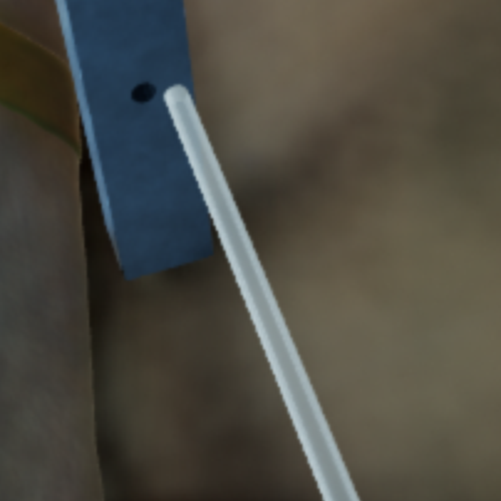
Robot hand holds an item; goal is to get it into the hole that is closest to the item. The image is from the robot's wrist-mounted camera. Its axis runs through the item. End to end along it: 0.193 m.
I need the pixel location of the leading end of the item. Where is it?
(176, 94)

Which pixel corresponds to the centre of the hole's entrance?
(143, 92)

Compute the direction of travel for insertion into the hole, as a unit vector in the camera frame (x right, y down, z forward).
[-0.29, -0.70, 0.66]

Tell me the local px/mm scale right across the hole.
3.9

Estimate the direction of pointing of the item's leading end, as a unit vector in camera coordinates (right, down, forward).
[-0.28, -0.71, 0.65]

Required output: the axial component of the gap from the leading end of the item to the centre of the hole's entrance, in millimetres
9 mm

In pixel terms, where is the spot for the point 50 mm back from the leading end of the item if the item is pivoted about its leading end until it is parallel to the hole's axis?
(239, 238)

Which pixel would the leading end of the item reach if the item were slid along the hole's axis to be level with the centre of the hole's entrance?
(166, 71)

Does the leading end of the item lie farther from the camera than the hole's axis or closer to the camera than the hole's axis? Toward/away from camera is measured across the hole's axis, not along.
Closer

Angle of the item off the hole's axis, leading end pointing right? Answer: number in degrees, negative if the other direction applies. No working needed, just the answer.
1
